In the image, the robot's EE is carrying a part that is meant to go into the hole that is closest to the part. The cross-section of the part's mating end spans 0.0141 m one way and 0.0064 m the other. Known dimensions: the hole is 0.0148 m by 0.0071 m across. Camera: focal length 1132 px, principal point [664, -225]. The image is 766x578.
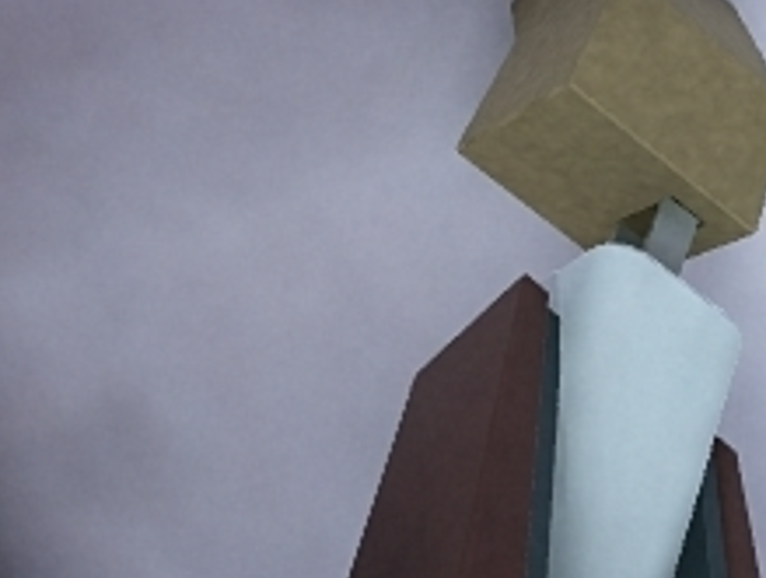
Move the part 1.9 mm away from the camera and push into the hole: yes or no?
No. Tilt the part's tail end 3° away from the camera, pivoting on its leading end. Twist it 5° clockwise, as seen from its tail end. Then make that move, and slide it straight in.
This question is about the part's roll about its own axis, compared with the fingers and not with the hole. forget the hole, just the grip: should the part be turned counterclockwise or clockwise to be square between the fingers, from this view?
clockwise
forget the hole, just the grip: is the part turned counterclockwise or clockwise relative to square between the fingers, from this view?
counterclockwise
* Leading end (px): [657, 222]
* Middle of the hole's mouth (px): [660, 222]
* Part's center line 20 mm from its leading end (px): [608, 346]
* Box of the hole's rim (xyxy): [615, 196, 707, 247]
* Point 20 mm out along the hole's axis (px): [613, 348]
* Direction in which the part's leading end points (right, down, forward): [0.33, -0.53, 0.78]
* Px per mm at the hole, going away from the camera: 3.4
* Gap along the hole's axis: 1.3 mm
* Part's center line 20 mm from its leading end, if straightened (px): [610, 350]
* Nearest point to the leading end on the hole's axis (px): [657, 230]
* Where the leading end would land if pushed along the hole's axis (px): [660, 215]
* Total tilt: 3°
